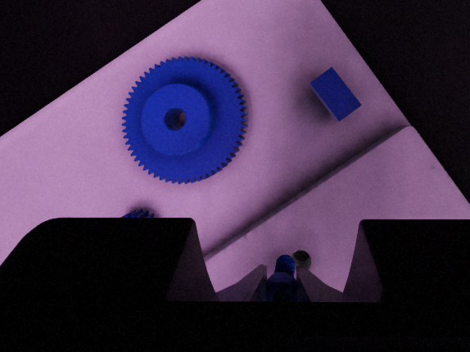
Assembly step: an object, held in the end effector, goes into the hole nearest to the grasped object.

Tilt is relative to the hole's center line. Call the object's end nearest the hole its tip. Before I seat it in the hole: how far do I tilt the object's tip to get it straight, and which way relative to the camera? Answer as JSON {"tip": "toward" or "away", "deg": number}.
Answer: {"tip": "away", "deg": 6}
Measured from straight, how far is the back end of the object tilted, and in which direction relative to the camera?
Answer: 6°, away from the camera
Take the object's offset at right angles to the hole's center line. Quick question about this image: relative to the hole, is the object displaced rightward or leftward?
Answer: It's displaced leftward.
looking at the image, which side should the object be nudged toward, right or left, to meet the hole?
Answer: right
